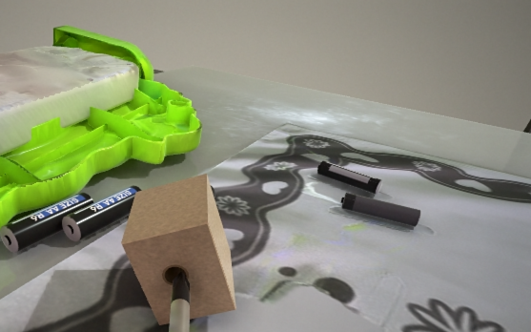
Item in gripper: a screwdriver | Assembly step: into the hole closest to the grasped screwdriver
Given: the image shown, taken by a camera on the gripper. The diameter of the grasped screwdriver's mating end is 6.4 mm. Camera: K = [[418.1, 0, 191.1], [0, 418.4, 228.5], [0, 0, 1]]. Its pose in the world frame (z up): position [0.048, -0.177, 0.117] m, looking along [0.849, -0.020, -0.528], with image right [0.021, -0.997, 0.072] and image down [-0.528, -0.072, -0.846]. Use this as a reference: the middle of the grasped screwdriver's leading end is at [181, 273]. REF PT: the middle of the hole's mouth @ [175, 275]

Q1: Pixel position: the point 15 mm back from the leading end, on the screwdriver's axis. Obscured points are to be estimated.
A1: [180, 301]

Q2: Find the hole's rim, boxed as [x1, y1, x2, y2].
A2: [164, 266, 186, 284]

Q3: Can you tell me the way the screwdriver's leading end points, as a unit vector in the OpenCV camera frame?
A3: [0.01, -0.53, 0.85]

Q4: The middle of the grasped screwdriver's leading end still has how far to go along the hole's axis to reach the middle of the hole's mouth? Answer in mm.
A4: 1 mm

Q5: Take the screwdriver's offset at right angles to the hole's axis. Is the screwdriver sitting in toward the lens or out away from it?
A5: in

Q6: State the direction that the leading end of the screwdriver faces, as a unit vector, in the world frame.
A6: [1.00, 0.01, 0.00]

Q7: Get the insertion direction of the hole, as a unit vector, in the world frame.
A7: [1.00, 0.00, 0.00]

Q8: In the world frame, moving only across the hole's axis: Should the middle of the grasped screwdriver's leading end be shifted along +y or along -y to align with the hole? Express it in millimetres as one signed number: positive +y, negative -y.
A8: 2

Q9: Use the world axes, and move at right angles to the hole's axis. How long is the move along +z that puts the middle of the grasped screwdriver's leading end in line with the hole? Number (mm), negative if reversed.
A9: -2

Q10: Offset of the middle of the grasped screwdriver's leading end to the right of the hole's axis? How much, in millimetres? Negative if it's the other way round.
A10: 2

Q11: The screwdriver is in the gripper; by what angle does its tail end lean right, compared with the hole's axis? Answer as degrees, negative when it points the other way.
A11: 1
